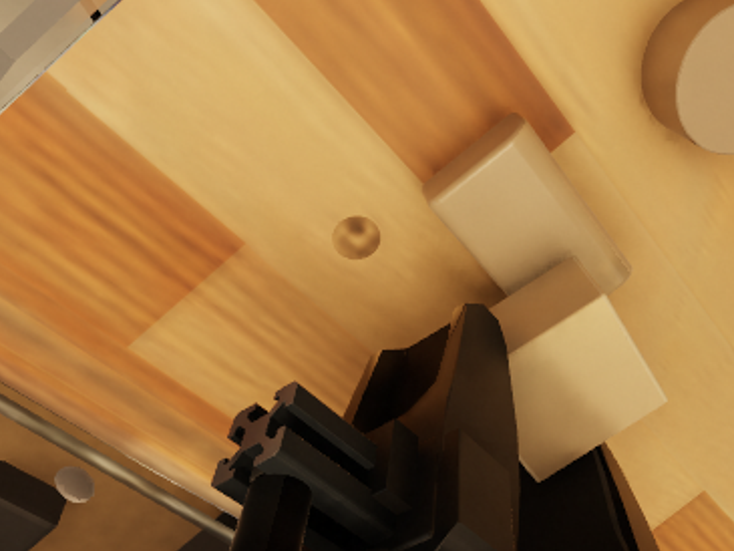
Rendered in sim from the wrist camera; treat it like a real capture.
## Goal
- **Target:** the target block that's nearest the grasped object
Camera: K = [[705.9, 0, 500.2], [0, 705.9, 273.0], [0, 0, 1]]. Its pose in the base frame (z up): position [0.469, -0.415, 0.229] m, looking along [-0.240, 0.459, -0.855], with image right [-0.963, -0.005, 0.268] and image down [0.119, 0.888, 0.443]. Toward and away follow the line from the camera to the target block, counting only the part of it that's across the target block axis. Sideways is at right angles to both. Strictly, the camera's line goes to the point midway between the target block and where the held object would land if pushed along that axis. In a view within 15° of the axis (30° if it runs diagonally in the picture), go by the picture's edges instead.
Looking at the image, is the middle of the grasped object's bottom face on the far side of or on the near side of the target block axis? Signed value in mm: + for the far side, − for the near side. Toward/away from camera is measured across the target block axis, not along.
+18.0

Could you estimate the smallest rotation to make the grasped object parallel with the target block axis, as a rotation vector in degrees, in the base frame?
[0, -1, 0]

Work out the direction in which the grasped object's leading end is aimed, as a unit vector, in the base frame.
[-0.02, -0.01, -1.00]

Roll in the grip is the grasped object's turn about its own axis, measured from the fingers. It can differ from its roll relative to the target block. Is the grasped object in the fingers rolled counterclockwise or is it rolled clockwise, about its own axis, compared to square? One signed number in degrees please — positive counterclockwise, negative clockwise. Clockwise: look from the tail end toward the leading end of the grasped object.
-6

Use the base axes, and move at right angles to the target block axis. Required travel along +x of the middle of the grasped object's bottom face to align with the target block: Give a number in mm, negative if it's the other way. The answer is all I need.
+0.6

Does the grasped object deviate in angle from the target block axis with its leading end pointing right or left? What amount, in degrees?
1 deg right

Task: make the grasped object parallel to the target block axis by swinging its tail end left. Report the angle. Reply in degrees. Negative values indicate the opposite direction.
-1

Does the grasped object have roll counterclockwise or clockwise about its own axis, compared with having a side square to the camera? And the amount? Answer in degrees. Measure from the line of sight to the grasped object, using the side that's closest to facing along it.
5 deg counterclockwise

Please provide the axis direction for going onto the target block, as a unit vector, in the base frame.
[0.00, 0.00, -1.00]

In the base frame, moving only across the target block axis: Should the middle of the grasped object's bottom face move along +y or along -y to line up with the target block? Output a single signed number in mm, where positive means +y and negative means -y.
-20.6

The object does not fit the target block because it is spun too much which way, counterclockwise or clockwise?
clockwise

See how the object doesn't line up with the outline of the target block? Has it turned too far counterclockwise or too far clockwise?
clockwise

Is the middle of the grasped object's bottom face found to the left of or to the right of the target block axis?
Left

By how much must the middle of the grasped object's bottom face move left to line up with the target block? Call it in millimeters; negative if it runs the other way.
-10.0

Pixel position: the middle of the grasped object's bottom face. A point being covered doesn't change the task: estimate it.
(541, 344)

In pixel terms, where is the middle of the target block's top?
(538, 245)

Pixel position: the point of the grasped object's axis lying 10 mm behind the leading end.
(557, 373)

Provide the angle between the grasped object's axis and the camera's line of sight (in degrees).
38

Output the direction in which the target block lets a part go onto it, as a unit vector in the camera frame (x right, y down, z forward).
[-0.27, -0.44, 0.86]

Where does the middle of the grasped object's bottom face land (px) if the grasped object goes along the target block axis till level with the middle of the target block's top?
(538, 338)

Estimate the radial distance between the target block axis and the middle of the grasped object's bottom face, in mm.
20.6
